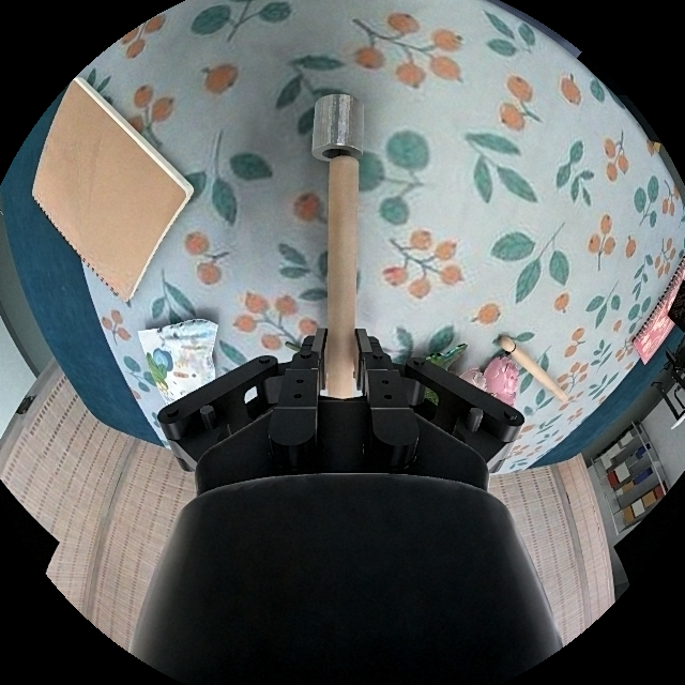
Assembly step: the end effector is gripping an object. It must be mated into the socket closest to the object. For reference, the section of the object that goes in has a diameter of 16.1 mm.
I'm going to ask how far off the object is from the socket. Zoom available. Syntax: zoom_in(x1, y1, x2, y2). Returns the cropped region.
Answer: zoom_in(290, 140, 400, 250)
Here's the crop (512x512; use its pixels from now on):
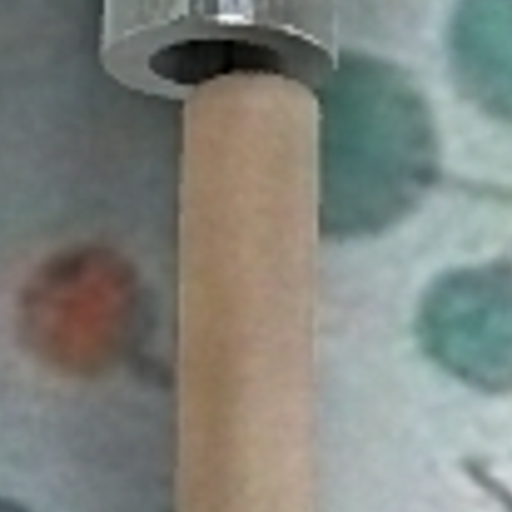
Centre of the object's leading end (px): (252, 78)
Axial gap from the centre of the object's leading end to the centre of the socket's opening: 1.8 mm
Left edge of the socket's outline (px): (147, 63)
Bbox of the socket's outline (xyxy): [148, 38, 290, 88]
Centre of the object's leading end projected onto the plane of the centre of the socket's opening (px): (252, 65)
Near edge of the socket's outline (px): (219, 38)
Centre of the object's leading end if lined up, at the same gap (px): (218, 78)
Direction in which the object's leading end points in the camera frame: [0.02, -0.93, -0.37]
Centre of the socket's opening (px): (219, 65)
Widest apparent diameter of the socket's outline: 142 px
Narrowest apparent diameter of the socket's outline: 50 px
